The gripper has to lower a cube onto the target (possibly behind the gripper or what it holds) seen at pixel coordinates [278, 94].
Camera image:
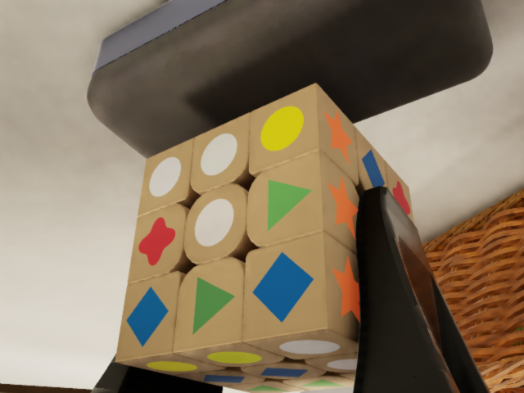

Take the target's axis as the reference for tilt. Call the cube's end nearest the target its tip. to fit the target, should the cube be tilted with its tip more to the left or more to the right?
left

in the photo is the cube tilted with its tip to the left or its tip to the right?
right

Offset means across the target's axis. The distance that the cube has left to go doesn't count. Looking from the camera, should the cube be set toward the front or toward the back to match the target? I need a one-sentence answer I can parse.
It should be set toward the front.

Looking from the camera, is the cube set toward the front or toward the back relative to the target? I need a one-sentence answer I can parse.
It is set toward the back.

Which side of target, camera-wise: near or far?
Far.

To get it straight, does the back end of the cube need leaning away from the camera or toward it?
Toward the camera

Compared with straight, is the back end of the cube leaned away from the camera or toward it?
Away from the camera

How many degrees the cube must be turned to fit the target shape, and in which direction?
5° clockwise

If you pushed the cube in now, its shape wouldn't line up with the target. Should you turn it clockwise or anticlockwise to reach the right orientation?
Turn it clockwise.

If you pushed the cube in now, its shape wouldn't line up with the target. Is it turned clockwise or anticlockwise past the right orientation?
It's turned anticlockwise past it.
